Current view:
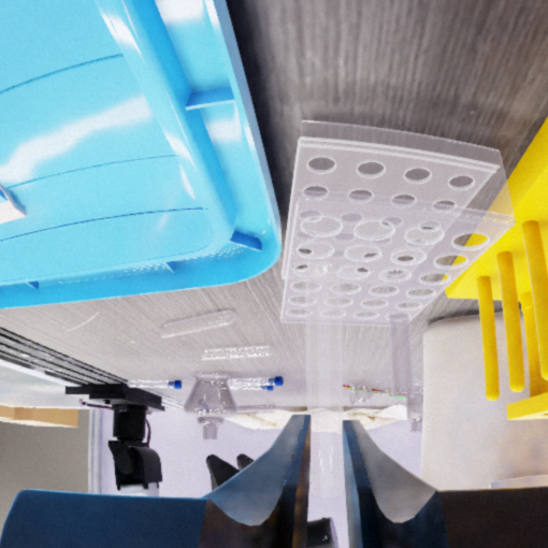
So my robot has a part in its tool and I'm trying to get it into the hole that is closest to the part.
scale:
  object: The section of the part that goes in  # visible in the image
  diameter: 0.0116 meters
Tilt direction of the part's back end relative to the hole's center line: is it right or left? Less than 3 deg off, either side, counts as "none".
none

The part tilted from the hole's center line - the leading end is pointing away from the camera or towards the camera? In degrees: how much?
towards, 15 deg

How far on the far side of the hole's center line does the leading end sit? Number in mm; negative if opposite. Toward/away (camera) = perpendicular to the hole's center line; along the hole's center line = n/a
-1.7

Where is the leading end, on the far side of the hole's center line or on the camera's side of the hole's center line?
camera's side
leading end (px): [322, 260]
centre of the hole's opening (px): [321, 227]
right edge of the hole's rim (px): [341, 227]
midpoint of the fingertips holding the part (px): [325, 414]
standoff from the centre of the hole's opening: 13.7 mm
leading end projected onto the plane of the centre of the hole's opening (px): [322, 224]
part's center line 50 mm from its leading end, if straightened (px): [323, 413]
